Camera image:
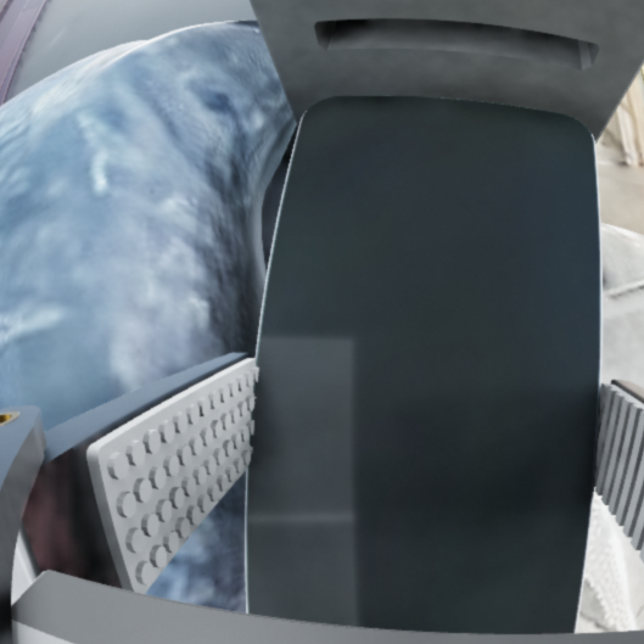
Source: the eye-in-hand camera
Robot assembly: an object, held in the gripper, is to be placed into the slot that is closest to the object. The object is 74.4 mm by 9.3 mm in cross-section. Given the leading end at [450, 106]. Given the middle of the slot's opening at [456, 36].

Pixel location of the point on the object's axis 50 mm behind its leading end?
[435, 273]
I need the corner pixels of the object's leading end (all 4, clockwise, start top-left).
[320, 93], [580, 114], [571, 133], [326, 114]
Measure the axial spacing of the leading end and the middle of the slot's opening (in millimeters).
22.8 mm
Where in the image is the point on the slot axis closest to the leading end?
[451, 88]
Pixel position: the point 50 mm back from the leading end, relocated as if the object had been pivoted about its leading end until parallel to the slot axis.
[436, 273]
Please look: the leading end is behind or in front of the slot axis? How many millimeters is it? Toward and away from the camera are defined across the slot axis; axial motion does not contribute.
behind, 7.1 mm
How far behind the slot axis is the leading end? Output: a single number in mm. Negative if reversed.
7.1
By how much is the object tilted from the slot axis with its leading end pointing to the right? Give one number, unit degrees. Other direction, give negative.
0
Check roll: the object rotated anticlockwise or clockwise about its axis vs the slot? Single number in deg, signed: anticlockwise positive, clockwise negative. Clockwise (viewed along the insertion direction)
0
